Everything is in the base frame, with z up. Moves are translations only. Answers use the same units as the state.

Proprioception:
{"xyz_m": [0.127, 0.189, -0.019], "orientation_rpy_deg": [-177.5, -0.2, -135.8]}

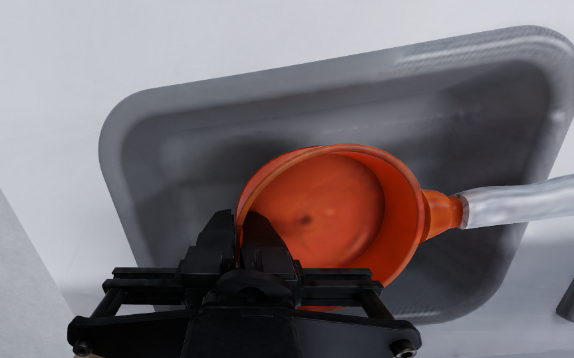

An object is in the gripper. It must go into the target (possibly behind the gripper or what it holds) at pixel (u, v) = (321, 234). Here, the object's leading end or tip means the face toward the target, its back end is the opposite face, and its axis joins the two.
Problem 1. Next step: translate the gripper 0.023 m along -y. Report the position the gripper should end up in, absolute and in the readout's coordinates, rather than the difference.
[0.127, 0.166, -0.019]
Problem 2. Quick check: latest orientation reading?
[-177.5, -0.2, -135.8]
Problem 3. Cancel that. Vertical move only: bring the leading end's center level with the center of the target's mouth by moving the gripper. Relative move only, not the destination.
[0.000, 0.000, -0.001]
